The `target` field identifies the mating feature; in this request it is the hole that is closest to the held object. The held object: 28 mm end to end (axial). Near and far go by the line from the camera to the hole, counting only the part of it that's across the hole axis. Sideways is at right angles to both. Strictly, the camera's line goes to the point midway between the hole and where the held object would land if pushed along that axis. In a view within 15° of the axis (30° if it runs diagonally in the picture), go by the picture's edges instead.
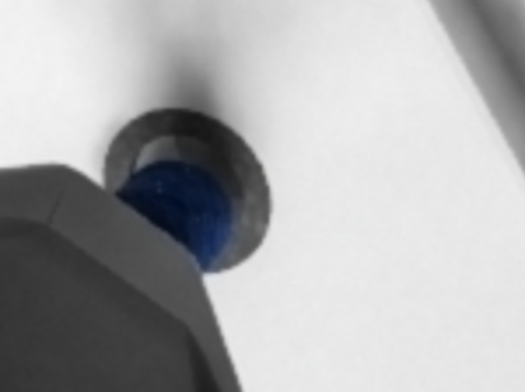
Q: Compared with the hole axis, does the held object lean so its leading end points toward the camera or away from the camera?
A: Away

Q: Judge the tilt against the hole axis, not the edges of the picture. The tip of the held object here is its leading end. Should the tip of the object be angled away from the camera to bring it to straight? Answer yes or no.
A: no
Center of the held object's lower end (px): (176, 213)
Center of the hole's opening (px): (185, 192)
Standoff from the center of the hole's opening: 3.1 mm
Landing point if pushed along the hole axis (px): (192, 196)
